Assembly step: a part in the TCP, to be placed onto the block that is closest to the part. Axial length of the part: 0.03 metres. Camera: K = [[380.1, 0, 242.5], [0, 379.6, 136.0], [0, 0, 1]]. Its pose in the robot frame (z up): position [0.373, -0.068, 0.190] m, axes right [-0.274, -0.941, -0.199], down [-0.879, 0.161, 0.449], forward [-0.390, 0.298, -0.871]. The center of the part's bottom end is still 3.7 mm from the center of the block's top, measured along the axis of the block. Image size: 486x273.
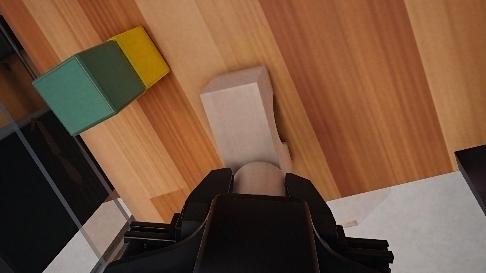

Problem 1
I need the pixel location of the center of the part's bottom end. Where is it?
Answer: (259, 185)
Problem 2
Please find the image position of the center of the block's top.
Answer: (245, 145)
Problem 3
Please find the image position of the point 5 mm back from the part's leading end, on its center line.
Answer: (259, 191)
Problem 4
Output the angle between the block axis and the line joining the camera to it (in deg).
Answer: 31°
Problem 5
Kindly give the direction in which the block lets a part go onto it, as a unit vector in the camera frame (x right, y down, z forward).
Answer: [0.20, -0.45, 0.87]
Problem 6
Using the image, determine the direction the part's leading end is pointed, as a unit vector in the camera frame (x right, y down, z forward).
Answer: [0.07, -0.40, 0.92]
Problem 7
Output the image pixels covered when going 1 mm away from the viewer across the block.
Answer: 1.7
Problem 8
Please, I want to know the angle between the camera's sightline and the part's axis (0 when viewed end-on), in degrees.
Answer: 31°
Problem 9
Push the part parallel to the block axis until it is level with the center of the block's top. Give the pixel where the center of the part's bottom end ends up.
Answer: (261, 181)
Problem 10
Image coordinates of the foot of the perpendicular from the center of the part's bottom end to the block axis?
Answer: (243, 149)
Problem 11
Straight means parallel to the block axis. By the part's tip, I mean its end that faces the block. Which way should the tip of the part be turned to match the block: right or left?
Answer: Right
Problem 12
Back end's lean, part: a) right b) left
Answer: a
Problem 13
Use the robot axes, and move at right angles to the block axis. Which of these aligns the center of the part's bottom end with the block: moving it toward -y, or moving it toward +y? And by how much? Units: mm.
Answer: +y, 2 mm
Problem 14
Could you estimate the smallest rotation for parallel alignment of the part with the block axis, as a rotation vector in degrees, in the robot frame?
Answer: [-8, -2, 0]
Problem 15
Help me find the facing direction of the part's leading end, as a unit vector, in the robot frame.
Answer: [-0.03, 0.15, -0.99]
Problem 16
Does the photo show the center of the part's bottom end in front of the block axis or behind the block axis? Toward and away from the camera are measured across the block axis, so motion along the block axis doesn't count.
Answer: Behind
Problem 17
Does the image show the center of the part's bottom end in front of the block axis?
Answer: No
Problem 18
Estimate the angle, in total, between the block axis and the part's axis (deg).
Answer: 9°
